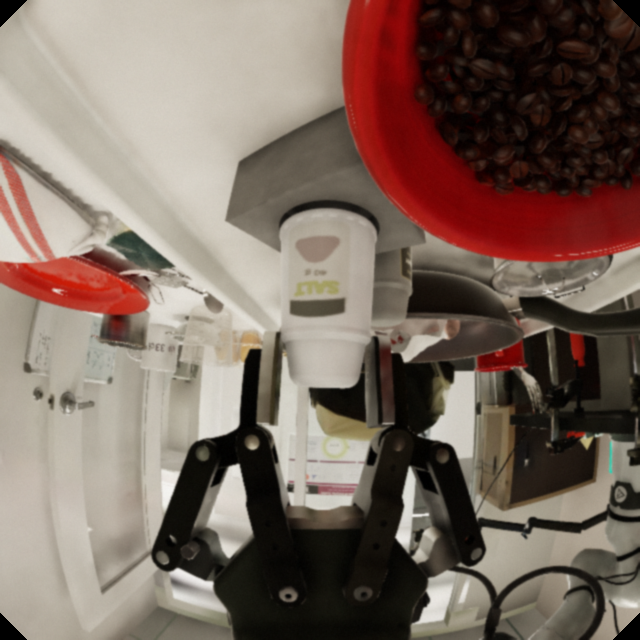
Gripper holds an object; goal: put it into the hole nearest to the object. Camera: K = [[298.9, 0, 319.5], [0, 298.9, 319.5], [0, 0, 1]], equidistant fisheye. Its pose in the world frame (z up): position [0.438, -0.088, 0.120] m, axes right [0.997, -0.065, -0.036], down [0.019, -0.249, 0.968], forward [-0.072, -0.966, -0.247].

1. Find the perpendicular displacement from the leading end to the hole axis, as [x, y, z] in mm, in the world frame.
[0.4, -0.3, 0.0]
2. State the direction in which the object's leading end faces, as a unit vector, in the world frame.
[0.00, 0.02, -1.00]
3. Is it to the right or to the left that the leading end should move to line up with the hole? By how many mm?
0.4 mm right
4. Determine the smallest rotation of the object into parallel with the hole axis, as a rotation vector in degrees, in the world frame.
[-1, 0, 0]
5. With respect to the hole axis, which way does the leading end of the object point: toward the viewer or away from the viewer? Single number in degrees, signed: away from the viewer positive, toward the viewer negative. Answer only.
-1
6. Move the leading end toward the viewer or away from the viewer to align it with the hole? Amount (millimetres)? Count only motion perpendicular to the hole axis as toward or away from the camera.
0.3 mm away
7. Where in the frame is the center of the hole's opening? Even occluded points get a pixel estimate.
[329, 230]
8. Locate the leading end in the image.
[328, 234]
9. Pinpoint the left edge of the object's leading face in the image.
[280, 234]
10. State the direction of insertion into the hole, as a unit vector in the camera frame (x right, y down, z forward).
[0.04, -0.97, 0.25]
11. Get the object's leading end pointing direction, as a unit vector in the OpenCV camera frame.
[0.03, -0.97, 0.23]
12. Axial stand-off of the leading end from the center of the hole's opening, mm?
2.7 mm
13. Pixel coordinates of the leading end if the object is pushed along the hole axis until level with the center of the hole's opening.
[328, 229]
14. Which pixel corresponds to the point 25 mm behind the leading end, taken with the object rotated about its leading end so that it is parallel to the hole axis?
[326, 283]
